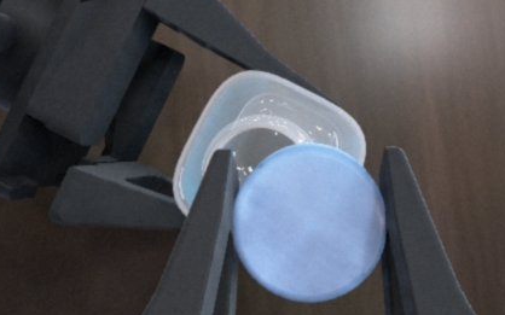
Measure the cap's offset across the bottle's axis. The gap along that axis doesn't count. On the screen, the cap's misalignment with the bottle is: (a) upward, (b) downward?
(b) downward
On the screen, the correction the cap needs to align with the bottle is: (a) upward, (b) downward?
(a) upward
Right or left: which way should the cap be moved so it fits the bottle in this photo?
left
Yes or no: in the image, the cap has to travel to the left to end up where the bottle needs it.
Yes
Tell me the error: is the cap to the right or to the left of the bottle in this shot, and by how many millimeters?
To the right, 12.4 millimeters
